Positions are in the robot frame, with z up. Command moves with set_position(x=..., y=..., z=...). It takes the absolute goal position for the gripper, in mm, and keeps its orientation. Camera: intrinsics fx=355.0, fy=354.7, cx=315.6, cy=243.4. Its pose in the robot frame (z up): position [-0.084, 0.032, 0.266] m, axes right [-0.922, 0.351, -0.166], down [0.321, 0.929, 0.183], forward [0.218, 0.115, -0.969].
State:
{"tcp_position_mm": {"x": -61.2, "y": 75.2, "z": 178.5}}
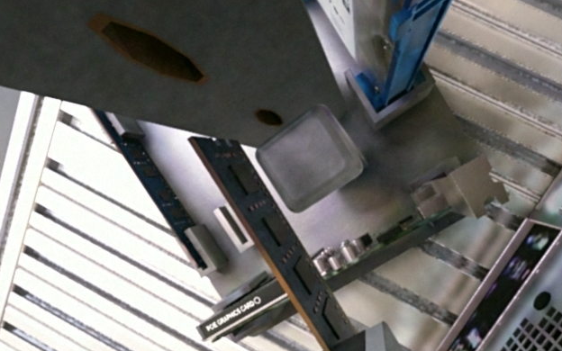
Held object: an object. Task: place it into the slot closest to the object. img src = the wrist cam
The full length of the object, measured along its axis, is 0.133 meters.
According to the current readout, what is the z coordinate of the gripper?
178.5 mm
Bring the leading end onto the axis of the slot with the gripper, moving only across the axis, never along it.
set_position(x=-65.3, y=74.3, z=192.1)
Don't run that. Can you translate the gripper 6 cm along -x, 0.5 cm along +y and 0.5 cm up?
set_position(x=-121.2, y=80.2, z=183.5)
